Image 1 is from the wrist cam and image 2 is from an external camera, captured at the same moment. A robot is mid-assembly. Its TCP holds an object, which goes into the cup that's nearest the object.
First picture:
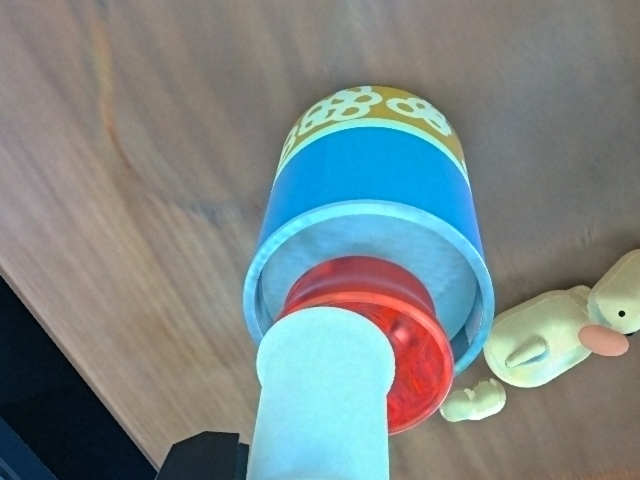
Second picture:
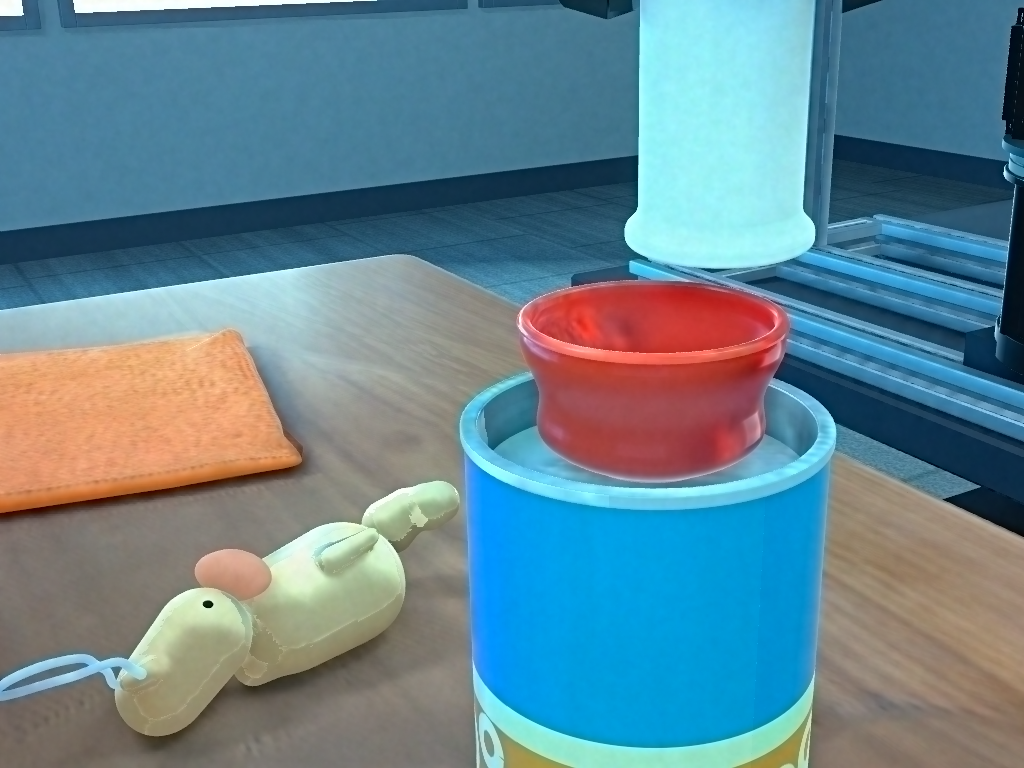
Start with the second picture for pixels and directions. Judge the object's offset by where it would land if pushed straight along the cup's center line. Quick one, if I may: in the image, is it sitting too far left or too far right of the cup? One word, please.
right
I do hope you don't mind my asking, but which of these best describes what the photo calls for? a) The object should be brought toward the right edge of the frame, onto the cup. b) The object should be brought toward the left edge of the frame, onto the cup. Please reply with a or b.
b
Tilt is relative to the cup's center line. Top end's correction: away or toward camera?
away
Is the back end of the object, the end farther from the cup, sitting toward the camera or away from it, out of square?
Toward the camera
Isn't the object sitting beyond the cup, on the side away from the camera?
No
